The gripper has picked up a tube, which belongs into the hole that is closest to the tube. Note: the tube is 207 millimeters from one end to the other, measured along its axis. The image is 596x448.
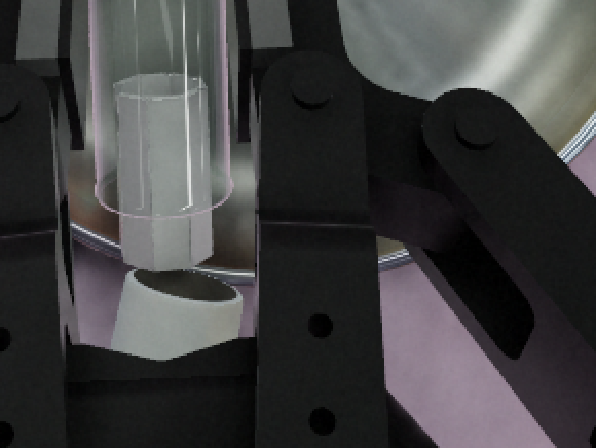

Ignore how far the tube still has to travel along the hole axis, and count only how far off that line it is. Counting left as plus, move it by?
-4 mm
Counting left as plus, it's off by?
4 mm
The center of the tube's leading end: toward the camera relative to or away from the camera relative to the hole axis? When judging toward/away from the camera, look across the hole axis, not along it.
away
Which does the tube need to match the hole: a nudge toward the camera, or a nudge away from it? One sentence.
It needs a nudge toward the camera.
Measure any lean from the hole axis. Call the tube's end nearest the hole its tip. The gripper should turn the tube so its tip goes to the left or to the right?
So the tip goes to the left.
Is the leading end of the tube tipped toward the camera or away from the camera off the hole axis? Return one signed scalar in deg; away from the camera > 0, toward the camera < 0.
12.2
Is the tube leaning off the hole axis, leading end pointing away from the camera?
yes
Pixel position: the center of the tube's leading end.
(166, 251)
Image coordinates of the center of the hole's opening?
(185, 284)
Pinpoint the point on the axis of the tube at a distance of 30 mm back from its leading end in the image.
(158, 60)
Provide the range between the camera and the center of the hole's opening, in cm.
18.6 cm
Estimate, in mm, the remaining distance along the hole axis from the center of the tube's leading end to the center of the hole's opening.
4 mm
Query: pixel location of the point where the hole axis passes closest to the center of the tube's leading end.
(189, 259)
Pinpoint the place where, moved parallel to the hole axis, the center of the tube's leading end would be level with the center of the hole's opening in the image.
(161, 275)
